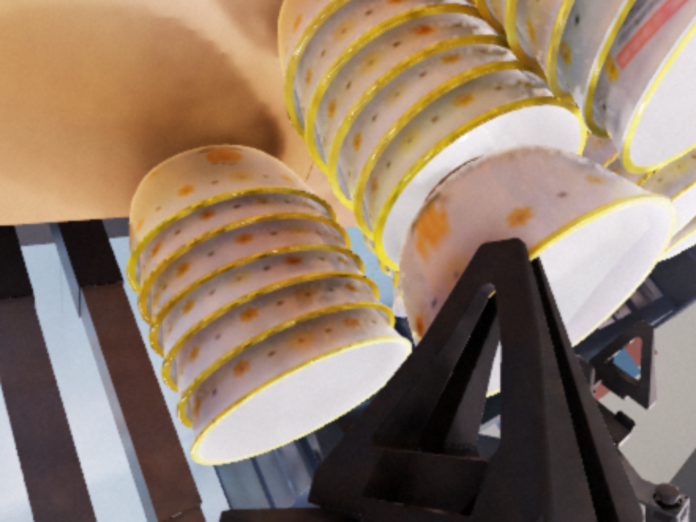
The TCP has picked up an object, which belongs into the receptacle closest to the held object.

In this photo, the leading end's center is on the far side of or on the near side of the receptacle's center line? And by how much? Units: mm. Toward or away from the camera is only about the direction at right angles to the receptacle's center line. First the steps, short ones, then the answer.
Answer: Leading end at (474, 205), receptacle at (488, 197)
Gap along the axis ≈ 6.4 mm
Pushed straight in, it lands at (466, 195)
Its miss has a component of 14.0 px to the near side
Scale that way ≈ 0.94 px/mm
Offset = 14.0 / 0.94 = 14.9 mm
So: Near side, 14.9 mm
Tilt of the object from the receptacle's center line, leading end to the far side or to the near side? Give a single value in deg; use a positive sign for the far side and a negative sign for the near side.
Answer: 8
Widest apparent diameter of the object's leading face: 133 px
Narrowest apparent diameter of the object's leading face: 76 px
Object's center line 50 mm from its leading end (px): (537, 284)
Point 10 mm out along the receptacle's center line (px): (499, 212)
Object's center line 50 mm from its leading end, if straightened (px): (534, 292)
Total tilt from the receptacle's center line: 9°
